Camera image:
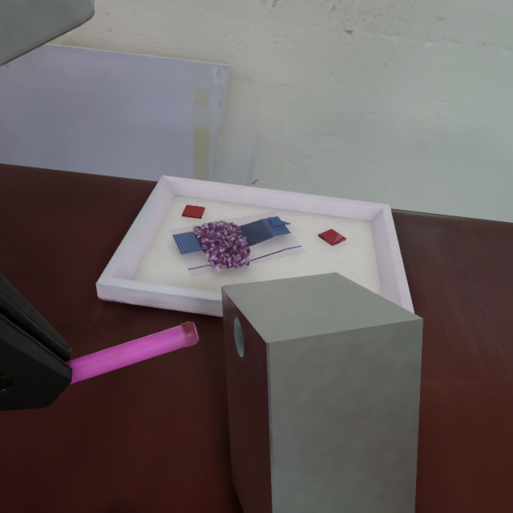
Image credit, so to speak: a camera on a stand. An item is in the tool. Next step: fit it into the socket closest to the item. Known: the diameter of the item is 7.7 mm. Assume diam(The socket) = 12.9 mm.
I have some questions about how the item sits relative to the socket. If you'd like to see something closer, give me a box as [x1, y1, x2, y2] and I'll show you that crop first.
[110, 220, 290, 400]
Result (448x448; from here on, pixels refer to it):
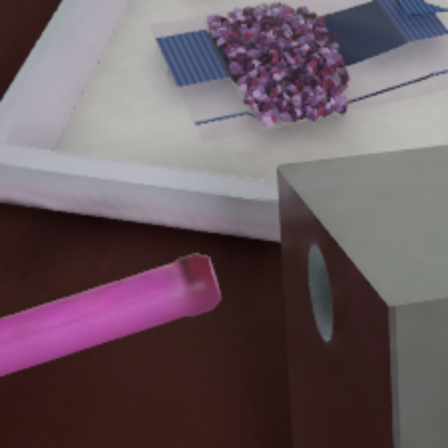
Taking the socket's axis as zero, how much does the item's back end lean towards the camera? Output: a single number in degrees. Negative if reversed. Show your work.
If it were straight, the item would be seen about 83° from end-on
It's seen about 93° from end-on
Its back end leans 93 - 83 = 10° farther from the camera, so its leading end points closer to the camera
Answer: -10
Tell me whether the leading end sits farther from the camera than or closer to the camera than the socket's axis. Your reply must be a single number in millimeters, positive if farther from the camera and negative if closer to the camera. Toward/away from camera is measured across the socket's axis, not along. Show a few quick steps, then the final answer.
Leading end at (215, 277), socket at (320, 292)
Gap along the axis ≈ 13.4 mm
Pushed straight in, it lands at (313, 263)
Its miss has a component of 2.9 px farther from the camera
Scale that way ≈ 1.57 px/mm
Offset = 2.9 / 1.57 = 1.8 mm
Answer: 1.8
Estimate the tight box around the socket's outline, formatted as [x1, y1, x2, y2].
[308, 244, 332, 341]
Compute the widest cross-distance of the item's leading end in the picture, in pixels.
59 px
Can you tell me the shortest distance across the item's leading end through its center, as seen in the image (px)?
4 px
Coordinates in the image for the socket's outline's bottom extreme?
(327, 342)
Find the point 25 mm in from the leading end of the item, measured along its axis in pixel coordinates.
(30, 337)
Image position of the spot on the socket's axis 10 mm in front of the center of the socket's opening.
(246, 303)
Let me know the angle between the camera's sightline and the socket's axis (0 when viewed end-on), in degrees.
78 degrees
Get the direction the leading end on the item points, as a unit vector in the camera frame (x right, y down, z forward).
[0.95, -0.29, 0.11]
